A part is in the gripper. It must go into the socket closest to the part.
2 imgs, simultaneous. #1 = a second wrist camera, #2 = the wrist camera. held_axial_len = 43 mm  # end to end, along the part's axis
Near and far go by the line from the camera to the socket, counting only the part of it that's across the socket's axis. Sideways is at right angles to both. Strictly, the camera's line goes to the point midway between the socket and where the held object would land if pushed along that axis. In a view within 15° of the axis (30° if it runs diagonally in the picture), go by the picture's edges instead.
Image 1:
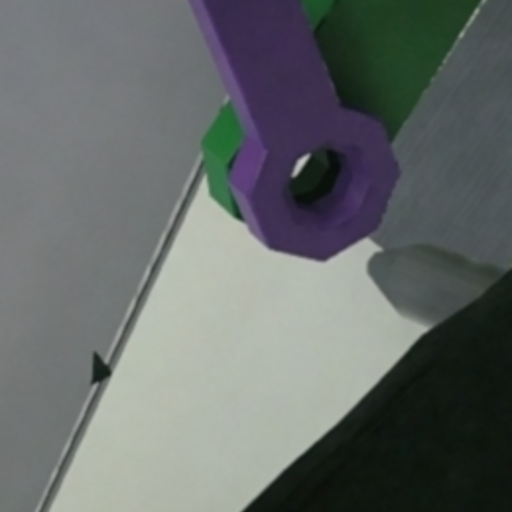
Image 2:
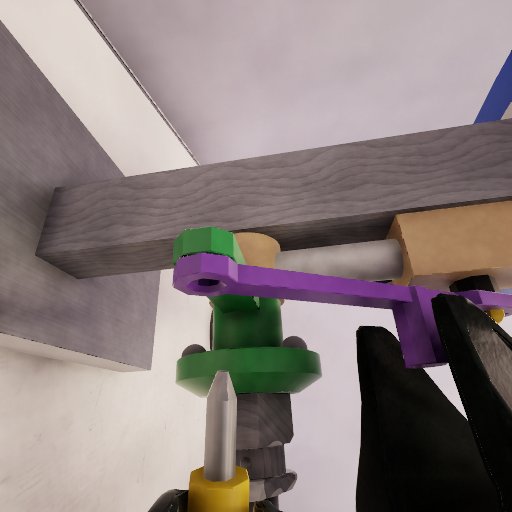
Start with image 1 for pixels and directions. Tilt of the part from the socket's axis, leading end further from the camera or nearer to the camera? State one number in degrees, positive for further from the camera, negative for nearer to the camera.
-4

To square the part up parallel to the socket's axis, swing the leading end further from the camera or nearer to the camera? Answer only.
Further

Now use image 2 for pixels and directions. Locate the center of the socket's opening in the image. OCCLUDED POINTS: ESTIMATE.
(206, 285)

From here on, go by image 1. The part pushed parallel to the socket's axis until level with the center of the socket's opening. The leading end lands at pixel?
(275, 185)

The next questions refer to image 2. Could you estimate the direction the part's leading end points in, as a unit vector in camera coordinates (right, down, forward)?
[0.01, -0.97, 0.25]

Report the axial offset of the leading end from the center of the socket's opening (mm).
24

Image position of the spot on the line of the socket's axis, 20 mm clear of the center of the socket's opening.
(204, 358)

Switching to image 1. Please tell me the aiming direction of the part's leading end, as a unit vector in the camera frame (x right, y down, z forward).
[-0.67, -0.20, 0.72]

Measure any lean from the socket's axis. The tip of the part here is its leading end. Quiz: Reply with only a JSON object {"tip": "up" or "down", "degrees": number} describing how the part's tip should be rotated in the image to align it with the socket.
{"tip": "up", "degrees": 11}

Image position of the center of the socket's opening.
(326, 185)

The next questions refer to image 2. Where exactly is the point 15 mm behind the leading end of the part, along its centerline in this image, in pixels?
(220, 439)

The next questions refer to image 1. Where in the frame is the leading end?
(376, 264)

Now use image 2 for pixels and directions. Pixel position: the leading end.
(222, 370)

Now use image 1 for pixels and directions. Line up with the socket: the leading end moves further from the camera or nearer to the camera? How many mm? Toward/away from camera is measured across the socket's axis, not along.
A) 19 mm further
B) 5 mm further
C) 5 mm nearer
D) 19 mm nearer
B

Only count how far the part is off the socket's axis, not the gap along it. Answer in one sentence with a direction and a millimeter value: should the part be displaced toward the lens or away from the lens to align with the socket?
It should be displaced 5 mm away from the lens.

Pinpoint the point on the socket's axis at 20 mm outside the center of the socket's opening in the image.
(414, 249)

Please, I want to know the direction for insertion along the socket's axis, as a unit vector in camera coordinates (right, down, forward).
[-0.53, -0.33, 0.78]

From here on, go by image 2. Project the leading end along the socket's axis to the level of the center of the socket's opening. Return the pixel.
(223, 280)

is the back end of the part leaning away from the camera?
yes
